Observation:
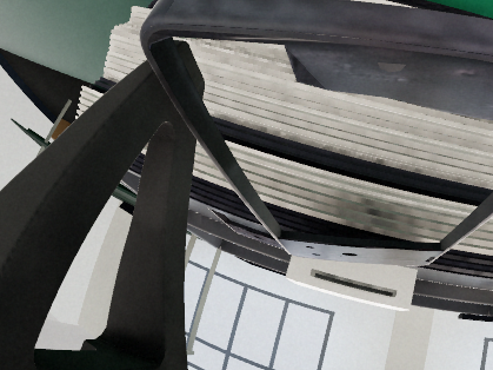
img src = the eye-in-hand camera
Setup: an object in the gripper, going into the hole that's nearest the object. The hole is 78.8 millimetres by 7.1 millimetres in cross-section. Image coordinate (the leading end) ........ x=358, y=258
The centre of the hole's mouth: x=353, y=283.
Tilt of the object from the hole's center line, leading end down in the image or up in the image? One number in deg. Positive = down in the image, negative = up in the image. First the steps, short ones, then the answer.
Leading end at x=358, y=258
50 mm back along its center line: x=361, y=239
If it were straight, that would be at x=361, y=239
The difference has a component of 0.1 px down in the image
At about 2.23 px/mm, that's 0.1 / 2.23 = 0.0 mm
Its back end leans asin(0.0 / 50) = 0° that way
So: 0
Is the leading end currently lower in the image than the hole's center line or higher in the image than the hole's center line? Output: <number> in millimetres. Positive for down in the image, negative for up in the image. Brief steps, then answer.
Leading end at x=358, y=258, hole at x=353, y=283
Gap along the axis ≈ 124.6 mm
Pushed straight in, it lands at x=356, y=279
Its miss has a component of 4.5 px up in the image
Scale that way ≈ 1.07 px/mm
Offset = 4.5 / 1.07 = 4.2 mm
So: -4.2
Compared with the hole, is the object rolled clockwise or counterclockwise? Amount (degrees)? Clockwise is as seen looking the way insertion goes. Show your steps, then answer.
Across its leading end, its midline runs from x=296, y=251 to x=420, y=261
Matched to the hole, that would run from x=298, y=240 to x=419, y=272
So it's rolled about 11° counterclockwise
So: 11 deg counterclockwise
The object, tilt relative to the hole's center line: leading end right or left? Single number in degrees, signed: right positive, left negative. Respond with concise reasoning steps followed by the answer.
Leading end at x=358, y=258
50 mm back along its center line: x=361, y=239
If it were straight, that would be at x=361, y=239
The difference has a component of 0.4 px right
At about 2.34 px/mm, that's 0.4 / 2.34 = 0.2 mm
Its back end leans asin(0.2 / 50) = 0° that way
So: 0
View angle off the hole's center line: 5 deg
